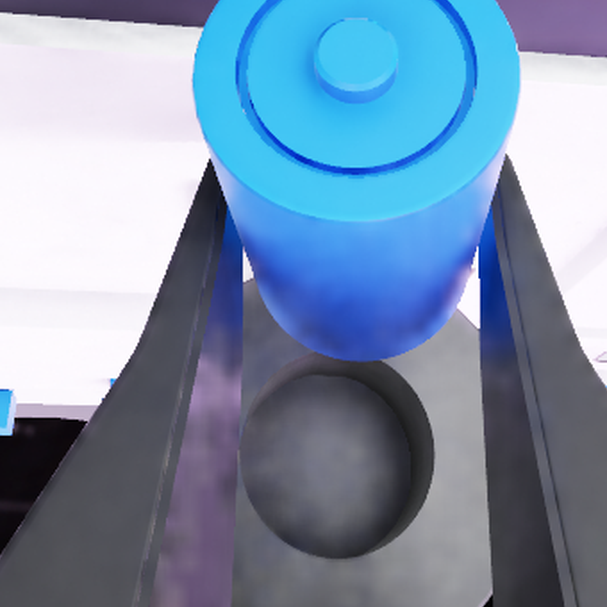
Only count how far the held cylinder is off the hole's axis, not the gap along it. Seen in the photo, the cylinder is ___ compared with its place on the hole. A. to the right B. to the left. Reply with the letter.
B
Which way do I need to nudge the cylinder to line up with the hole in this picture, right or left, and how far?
Right, 1.1 mm
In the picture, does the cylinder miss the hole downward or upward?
It misses upward in the picture.
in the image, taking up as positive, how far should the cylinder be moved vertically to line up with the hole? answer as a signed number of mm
-23.1 mm
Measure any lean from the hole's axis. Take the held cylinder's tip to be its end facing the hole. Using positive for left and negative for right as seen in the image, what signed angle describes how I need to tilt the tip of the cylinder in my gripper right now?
9°
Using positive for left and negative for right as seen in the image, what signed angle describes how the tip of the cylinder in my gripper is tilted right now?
-9°
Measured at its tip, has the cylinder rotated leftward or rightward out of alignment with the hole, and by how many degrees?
Rightward, 9°
